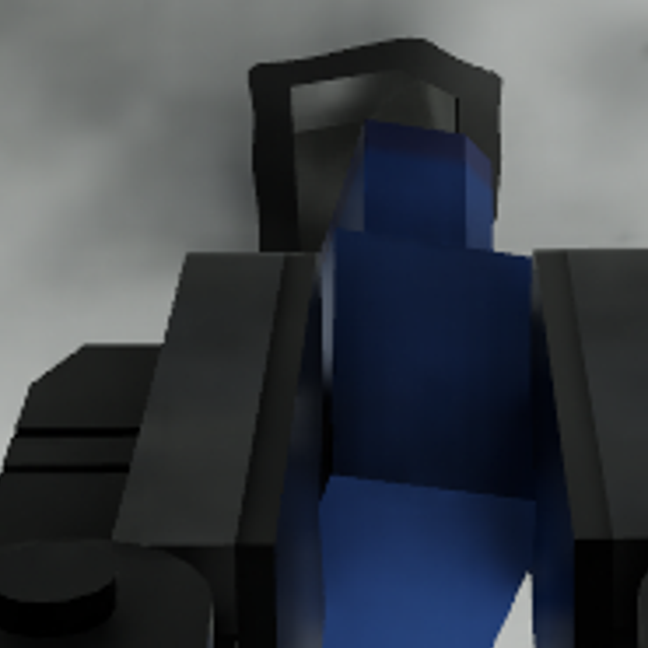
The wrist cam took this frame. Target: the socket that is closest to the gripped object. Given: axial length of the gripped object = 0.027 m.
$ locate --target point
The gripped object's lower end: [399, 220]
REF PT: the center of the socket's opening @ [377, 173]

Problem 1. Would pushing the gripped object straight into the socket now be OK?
No. Swing the gripped object's tail end 11° to the right and 4° away from the viewer, pivoting on its leading end. Move the gripped object 0.6 mm to the left and 0.6 mm toward the viewer. Then push it straight in.
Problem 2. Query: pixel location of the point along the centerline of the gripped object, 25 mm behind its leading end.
[399, 576]
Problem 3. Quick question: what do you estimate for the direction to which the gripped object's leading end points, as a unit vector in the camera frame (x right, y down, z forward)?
[-0.04, -0.71, 0.70]
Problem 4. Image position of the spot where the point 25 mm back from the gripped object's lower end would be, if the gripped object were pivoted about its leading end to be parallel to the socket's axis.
[492, 577]
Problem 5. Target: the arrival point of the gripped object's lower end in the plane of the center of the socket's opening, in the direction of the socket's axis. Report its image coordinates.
[388, 176]
